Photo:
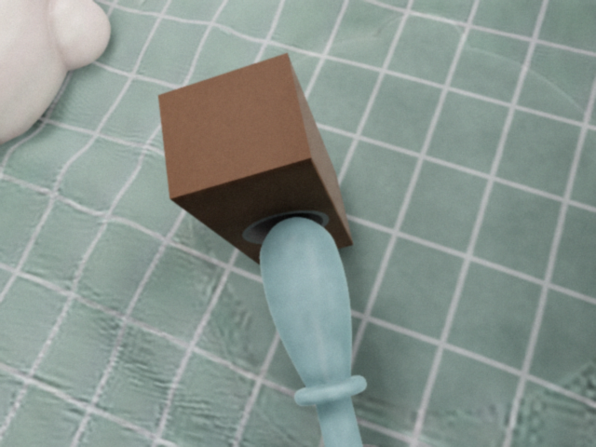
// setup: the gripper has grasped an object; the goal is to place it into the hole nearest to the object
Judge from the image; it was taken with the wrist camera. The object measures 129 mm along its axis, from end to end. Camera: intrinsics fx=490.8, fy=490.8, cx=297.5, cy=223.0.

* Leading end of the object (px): (289, 219)
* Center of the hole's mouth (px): (286, 228)
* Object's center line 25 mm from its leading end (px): (303, 280)
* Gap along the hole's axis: 2.6 mm
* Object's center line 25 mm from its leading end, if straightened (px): (301, 279)
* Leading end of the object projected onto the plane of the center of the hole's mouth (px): (288, 213)
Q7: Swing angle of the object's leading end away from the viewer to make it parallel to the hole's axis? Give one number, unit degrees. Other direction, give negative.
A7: 6.1
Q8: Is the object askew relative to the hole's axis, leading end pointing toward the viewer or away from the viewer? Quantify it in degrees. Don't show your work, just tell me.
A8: 6.1° toward
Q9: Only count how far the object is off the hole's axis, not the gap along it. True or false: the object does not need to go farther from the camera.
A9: False
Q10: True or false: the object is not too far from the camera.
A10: True
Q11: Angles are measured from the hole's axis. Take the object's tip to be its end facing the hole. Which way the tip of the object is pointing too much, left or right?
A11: It points too much to the left.
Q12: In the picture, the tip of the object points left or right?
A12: left
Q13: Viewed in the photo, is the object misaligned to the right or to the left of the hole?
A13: Right
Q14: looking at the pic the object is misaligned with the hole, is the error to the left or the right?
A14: to the right
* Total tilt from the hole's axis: 6.3°
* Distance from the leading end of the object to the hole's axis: 16.9 mm
